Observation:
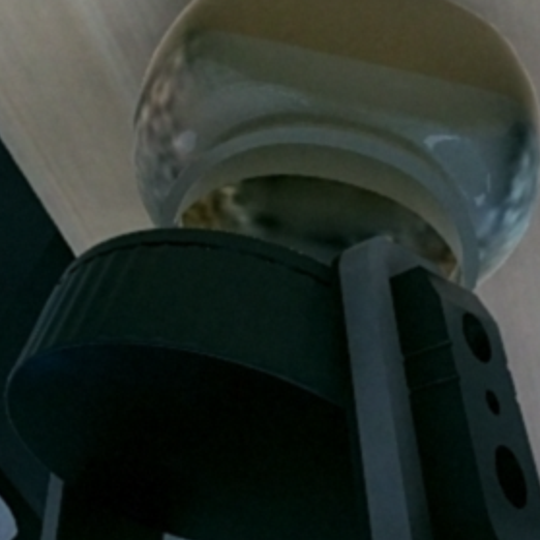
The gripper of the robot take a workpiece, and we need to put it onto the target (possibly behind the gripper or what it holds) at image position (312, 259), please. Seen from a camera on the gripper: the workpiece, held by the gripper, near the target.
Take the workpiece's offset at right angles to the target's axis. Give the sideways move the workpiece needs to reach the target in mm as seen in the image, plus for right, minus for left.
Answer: +11.5 mm
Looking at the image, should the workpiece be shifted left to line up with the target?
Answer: No
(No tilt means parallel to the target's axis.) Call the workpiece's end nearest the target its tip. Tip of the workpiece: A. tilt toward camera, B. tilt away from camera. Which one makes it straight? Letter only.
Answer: B
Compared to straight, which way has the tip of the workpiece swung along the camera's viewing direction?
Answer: Toward the camera
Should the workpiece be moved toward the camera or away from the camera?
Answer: toward the camera
